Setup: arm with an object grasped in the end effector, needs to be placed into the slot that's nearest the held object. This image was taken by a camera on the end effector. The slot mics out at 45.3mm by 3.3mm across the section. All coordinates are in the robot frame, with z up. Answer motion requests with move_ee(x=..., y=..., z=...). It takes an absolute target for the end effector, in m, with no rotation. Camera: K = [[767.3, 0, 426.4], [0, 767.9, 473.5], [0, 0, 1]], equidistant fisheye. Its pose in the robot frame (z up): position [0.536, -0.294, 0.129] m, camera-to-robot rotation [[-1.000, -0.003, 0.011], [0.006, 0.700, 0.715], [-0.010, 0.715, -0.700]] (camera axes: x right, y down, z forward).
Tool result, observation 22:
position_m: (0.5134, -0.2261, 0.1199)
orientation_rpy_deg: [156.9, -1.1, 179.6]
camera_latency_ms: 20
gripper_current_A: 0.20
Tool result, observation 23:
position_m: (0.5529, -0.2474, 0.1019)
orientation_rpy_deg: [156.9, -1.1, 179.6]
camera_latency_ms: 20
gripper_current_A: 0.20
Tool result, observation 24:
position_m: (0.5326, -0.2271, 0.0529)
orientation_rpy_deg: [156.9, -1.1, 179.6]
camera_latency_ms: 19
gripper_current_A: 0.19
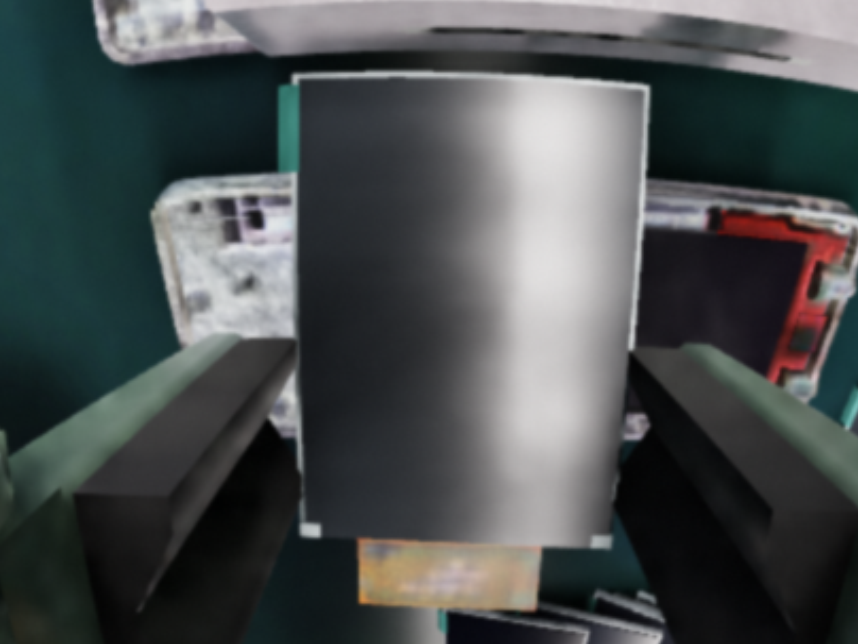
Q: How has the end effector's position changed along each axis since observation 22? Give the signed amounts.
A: (0.0192, -0.0010, -0.0670)

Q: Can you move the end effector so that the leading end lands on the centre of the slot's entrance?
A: move_ee(x=0.5149, y=-0.2324, z=0.0532)
